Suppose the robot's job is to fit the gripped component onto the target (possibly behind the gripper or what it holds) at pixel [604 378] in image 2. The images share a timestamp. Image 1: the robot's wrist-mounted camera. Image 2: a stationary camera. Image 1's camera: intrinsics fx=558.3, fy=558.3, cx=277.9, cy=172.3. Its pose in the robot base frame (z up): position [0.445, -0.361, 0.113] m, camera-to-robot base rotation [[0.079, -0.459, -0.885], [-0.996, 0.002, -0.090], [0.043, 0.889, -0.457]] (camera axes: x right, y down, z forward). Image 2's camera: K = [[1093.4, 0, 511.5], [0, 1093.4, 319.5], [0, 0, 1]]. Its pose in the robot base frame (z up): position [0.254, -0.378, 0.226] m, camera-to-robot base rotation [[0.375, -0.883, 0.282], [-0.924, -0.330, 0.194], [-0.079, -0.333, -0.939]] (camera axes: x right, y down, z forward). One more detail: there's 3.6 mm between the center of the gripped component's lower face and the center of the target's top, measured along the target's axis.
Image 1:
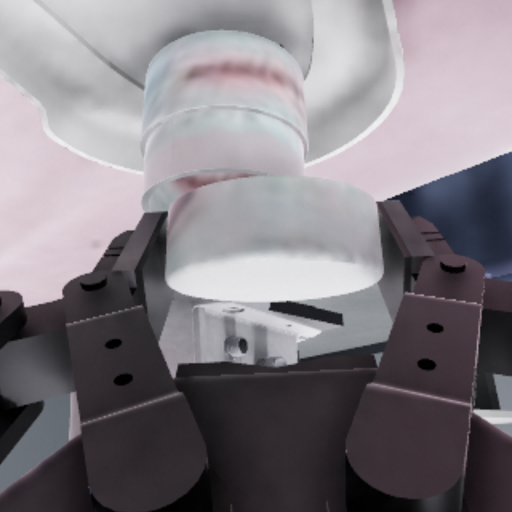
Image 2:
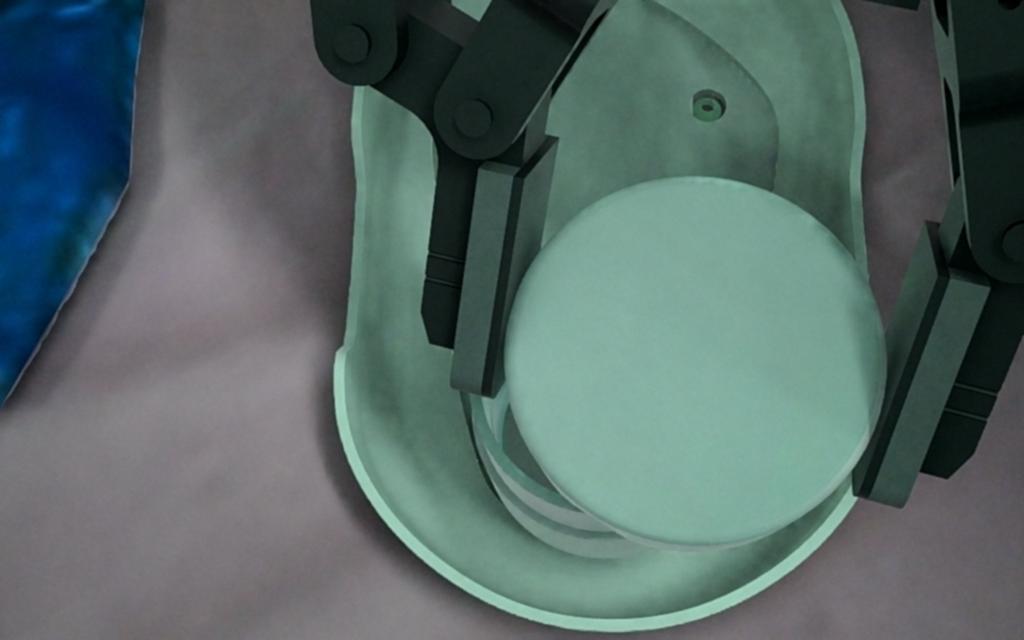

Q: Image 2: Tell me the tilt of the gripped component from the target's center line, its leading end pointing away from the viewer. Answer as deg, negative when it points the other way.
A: 5
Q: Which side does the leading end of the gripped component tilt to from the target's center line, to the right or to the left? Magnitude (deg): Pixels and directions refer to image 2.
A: Right, 1 deg
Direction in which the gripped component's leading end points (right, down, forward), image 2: [0.11, 0.26, 0.96]
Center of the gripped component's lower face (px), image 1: [272, 213]
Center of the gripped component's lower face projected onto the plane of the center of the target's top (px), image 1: [272, 201]
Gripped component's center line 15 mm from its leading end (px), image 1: [274, 268]
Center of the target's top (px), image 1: [225, 207]
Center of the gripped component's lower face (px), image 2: [686, 377]
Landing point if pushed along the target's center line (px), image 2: [685, 383]
